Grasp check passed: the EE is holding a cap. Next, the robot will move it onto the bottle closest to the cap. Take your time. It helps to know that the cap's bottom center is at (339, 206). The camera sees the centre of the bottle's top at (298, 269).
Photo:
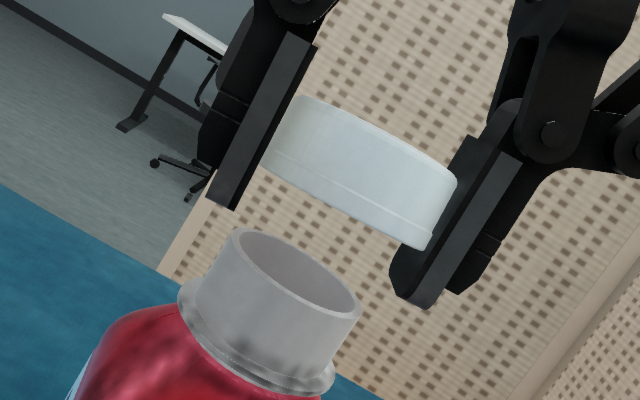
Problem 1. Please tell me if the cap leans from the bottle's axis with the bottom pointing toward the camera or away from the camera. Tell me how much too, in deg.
toward, 8°
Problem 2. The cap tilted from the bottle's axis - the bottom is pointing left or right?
right
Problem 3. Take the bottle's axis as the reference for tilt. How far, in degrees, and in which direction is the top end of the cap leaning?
5° to the left
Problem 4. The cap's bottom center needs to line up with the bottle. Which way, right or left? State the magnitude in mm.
left, 0.1 mm
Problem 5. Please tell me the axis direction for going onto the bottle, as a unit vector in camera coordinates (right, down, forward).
[-0.53, 0.83, 0.17]
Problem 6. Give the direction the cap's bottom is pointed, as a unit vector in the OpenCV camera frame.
[-0.47, 0.88, 0.04]
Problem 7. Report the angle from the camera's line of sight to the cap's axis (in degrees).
88°
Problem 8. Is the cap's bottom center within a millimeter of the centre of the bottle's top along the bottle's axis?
no
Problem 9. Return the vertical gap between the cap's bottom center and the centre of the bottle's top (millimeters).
17.0 mm
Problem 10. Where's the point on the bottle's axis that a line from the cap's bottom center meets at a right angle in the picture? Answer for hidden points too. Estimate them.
(339, 206)
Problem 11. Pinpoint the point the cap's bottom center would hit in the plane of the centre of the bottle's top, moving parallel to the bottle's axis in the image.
(298, 270)
